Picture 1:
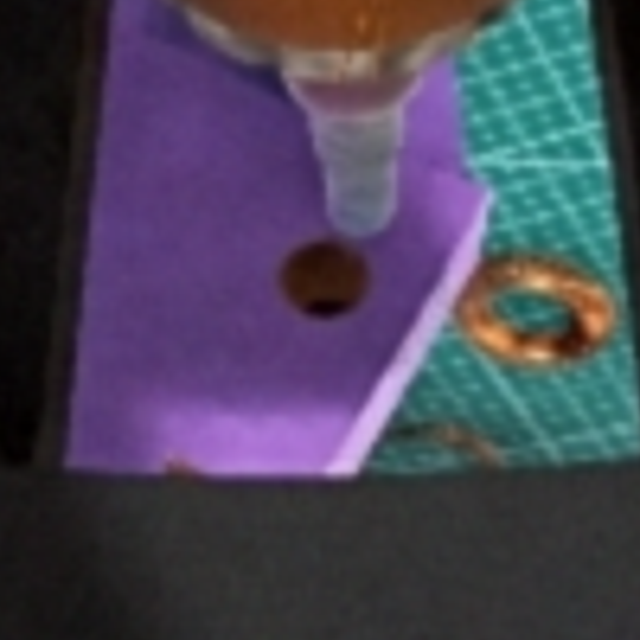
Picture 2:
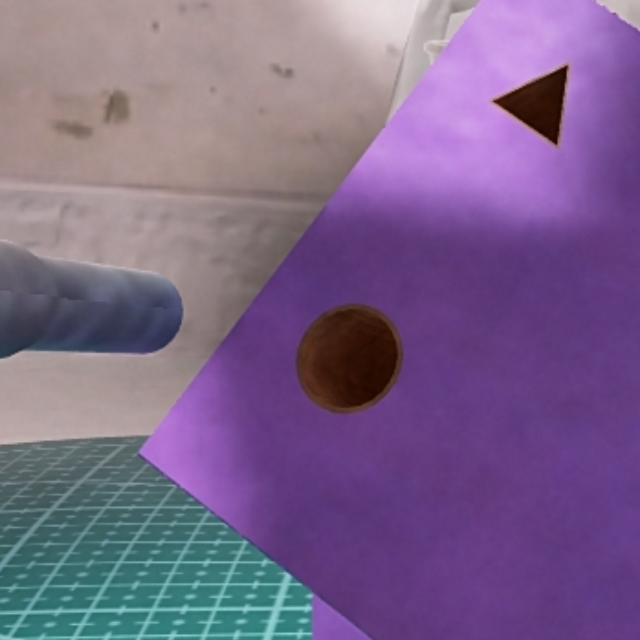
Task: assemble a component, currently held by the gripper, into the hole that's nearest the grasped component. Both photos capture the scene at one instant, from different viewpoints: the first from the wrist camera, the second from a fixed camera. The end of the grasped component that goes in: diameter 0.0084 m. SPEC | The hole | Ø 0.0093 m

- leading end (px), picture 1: x=361, y=212
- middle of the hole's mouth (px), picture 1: x=324, y=278
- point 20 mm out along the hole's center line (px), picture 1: x=320, y=229
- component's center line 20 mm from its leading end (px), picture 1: x=357, y=124
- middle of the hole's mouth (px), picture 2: x=349, y=358
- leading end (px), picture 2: x=151, y=313
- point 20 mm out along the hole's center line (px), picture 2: x=230, y=319
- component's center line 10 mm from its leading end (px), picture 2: x=64, y=305
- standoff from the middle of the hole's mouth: 23.9 mm
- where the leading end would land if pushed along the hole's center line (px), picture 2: x=306, y=360
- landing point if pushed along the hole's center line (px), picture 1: x=361, y=272
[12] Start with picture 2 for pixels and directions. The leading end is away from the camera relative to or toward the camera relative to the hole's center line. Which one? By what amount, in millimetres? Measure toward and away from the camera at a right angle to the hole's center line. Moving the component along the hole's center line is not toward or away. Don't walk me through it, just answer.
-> 3.9 mm away
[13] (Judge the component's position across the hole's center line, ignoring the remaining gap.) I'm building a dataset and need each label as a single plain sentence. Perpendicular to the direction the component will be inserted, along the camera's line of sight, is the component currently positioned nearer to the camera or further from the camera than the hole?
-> It is positioned further from the camera.
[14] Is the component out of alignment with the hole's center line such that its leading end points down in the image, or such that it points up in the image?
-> up
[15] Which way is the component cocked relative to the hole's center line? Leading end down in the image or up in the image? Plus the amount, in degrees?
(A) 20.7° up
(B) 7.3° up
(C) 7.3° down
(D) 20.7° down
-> B
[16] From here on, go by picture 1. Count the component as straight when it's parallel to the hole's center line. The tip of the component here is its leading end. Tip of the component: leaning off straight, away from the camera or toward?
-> Toward
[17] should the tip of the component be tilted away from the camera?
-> yes
